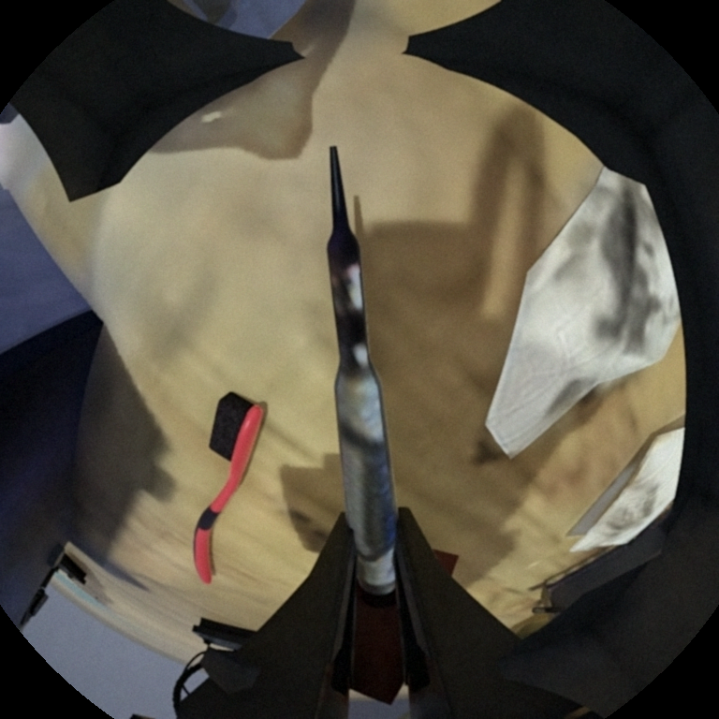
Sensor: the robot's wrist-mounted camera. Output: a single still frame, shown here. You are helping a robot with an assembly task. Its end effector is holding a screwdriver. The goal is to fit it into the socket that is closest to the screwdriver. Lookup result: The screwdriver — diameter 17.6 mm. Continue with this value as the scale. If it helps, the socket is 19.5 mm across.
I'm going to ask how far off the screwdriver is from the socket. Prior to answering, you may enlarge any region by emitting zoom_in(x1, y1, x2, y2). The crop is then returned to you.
zoom_in(270, 460, 430, 620)
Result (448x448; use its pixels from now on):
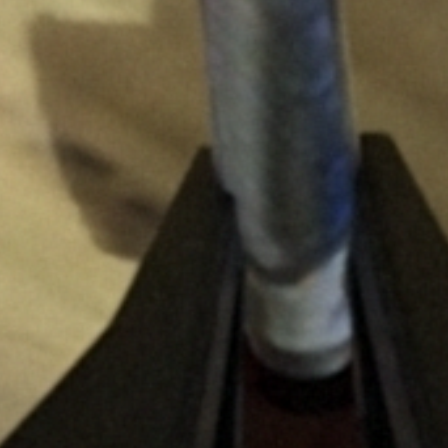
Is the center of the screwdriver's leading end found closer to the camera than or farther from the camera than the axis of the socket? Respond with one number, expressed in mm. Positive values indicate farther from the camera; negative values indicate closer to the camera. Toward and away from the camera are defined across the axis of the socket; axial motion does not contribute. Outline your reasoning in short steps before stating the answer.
Leading end at (306, 331), socket at (312, 358)
Gap along the axis ≈ 1.1 mm
Pushed straight in, it lands at (306, 334)
Its miss has a component of 24.8 px farther from the camera
Scale that way ≈ 5.56 px/mm
Offset = 24.8 / 5.56 = 4.5 mm
Final answer: 4.5
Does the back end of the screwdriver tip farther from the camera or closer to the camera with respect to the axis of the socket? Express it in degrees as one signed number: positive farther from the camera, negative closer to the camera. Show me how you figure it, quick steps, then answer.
Leading end at (306, 331)
50 mm back along its center line: (285, 144)
If it were straight, that would be at (284, 144)
The difference has a component of 0.4 px closer to the camera
At about 7.0 px/mm, that's 0.4 / 7.0 = 0.1 mm
Its back end leans asin(0.1 / 50) = 0° that way
Final answer: 0
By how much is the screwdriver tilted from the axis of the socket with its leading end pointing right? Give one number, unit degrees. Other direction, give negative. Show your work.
Leading end at (306, 331)
50 mm back along its center line: (285, 144)
If it were straight, that would be at (284, 144)
The difference has a component of 1.0 px right
At about 9.24 px/mm, that's 1.0 / 9.24 = 0.1 mm
Its back end leans asin(0.1 / 50) = 0° that way
Final answer: 0
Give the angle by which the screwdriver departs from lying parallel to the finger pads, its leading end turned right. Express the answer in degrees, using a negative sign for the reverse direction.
3
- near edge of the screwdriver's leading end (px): (311, 379)
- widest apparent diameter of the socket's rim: 131 px
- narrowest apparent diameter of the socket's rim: 109 px
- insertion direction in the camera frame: [0.09, 0.91, 0.39]
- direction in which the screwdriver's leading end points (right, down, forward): [0.09, 0.91, 0.39]
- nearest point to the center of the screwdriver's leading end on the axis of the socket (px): (312, 355)
